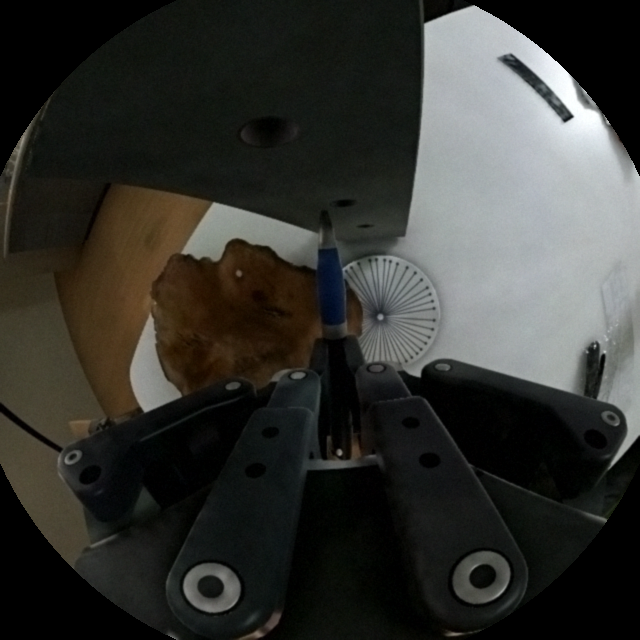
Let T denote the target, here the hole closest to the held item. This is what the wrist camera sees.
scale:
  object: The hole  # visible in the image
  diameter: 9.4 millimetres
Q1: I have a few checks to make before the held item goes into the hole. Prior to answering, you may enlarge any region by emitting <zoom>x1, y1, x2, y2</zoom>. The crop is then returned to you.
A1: <zoom>270, 180, 380, 290</zoom>
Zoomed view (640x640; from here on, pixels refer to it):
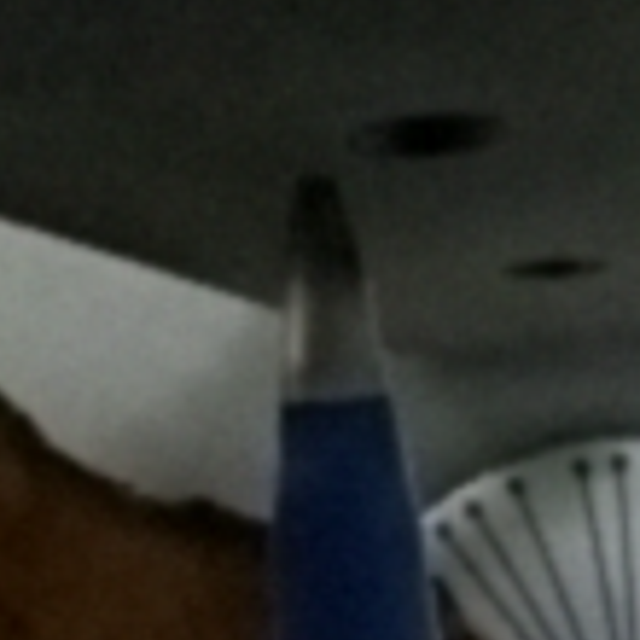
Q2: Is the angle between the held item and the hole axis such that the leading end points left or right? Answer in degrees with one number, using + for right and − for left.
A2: -0.5
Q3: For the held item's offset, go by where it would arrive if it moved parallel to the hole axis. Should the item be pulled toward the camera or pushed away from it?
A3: pulled
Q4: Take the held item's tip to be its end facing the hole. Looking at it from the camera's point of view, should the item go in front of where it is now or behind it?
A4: front
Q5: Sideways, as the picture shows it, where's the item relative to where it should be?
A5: Too far left
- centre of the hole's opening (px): x=432, y=136
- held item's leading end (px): x=315, y=178
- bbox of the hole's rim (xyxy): [358, 116, 506, 155]
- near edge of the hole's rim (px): x=434, y=116
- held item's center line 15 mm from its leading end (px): x=335, y=397
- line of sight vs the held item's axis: 82.8°
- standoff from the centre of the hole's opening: 0.14 cm
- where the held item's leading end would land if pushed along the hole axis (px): x=313, y=158
